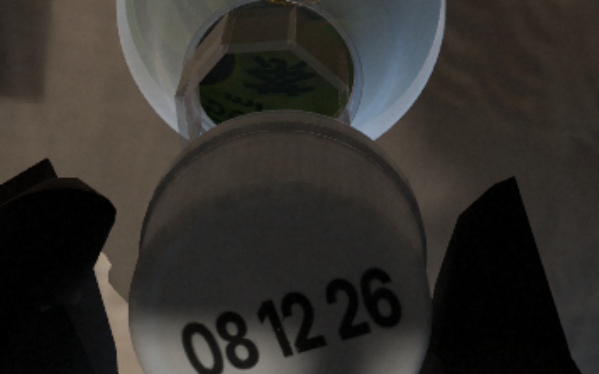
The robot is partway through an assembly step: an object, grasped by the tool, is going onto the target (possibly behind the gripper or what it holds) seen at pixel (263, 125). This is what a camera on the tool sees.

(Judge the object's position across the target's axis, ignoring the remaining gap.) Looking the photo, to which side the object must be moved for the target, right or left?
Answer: Left
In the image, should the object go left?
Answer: Yes
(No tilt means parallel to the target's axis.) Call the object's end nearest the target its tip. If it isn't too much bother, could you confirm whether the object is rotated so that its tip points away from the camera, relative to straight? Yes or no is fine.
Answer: Yes
